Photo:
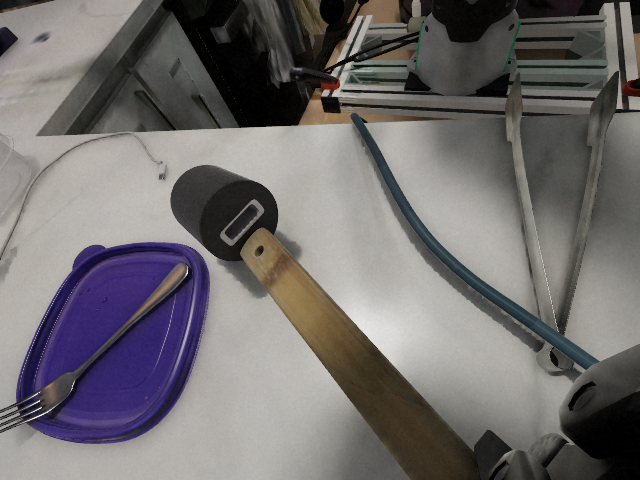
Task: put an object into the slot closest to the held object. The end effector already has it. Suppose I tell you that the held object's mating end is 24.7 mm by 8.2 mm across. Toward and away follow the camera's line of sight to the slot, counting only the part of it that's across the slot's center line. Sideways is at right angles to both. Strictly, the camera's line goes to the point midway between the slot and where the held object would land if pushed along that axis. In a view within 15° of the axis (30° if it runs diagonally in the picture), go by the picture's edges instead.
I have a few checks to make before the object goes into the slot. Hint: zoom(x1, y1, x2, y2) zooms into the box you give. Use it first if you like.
zoom(210, 170, 340, 300)
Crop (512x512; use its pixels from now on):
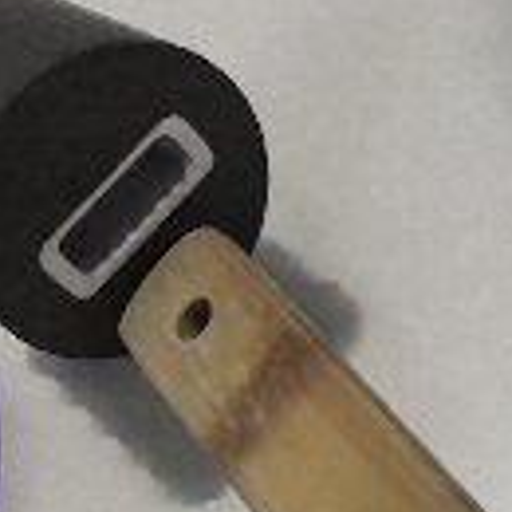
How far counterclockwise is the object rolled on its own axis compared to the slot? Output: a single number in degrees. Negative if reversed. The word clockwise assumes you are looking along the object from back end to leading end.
+10
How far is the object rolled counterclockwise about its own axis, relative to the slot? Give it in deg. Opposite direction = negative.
+10
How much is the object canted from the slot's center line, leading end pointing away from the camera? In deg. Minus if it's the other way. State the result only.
+1
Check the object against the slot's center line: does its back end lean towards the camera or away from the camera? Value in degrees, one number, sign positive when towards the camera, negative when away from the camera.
+1
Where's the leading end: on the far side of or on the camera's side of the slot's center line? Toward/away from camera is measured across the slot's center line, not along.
Far side
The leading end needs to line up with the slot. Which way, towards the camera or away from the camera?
Towards
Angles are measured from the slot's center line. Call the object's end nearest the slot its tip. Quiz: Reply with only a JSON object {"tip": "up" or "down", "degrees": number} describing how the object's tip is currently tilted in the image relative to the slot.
{"tip": "up", "degrees": 9}
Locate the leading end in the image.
[165, 276]
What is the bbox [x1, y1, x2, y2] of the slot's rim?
[51, 128, 202, 285]
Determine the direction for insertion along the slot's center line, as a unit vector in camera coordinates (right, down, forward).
[-0.65, -0.34, 0.68]
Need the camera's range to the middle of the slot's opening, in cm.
19.9 cm
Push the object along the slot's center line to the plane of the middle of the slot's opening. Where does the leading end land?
[156, 270]
